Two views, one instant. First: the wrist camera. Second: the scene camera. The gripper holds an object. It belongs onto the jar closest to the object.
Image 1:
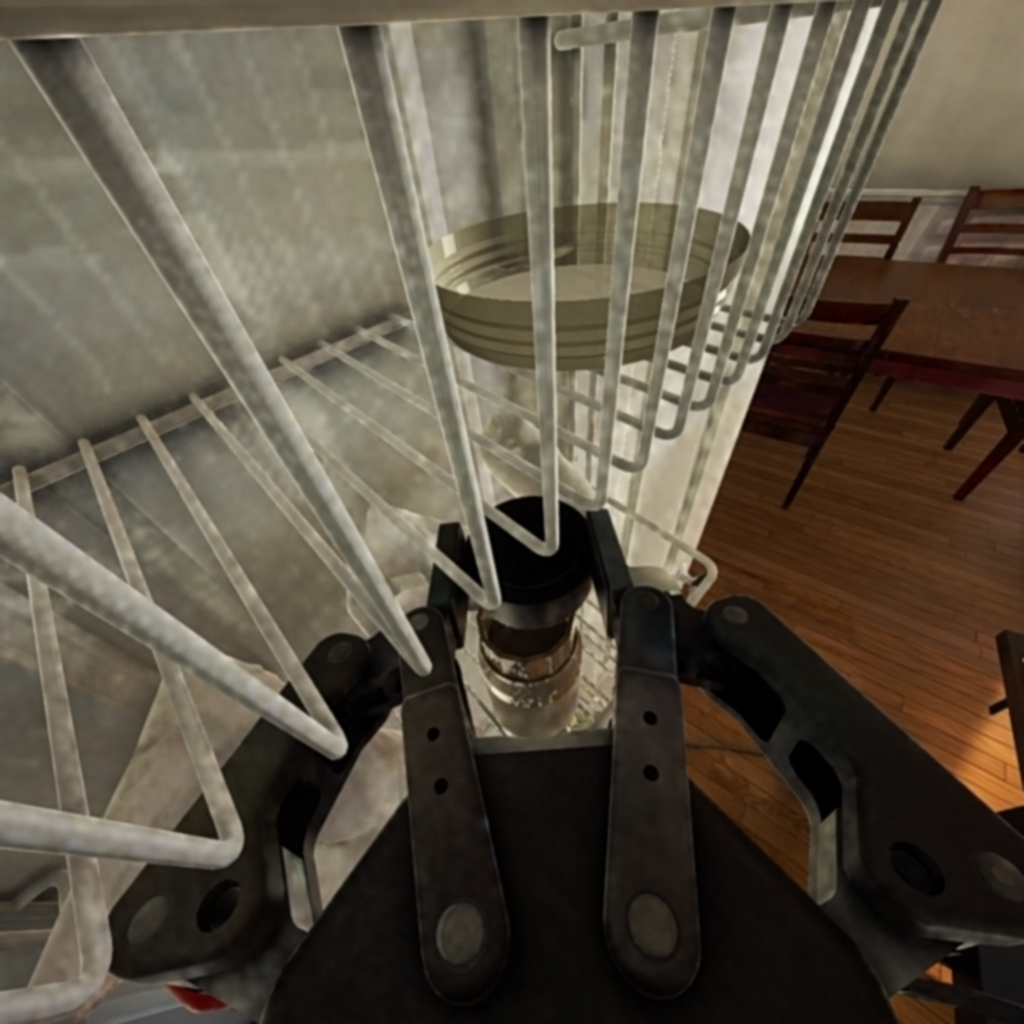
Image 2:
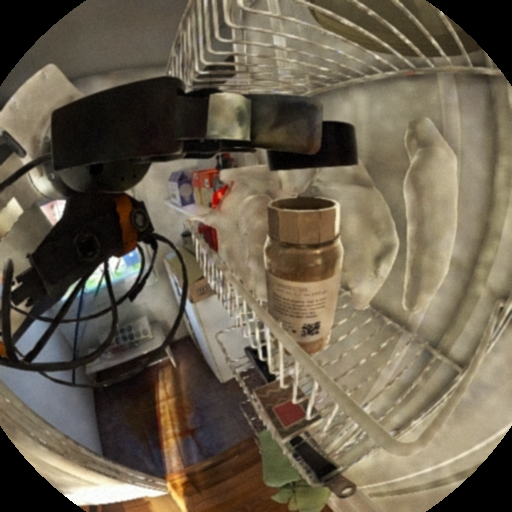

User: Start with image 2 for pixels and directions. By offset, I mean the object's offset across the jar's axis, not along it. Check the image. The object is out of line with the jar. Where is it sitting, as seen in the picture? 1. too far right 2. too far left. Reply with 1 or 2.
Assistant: 1
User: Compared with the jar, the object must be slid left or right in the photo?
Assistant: Left
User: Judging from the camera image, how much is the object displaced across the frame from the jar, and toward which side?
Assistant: 6 mm toward the right
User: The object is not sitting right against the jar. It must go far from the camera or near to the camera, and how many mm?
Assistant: Far from the camera, by 5 mm.
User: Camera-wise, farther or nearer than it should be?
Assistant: Nearer
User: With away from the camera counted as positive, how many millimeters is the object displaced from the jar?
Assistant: -5 mm
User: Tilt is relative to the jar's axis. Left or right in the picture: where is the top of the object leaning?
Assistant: Left
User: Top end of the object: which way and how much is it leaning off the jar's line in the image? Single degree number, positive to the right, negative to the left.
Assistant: -4°
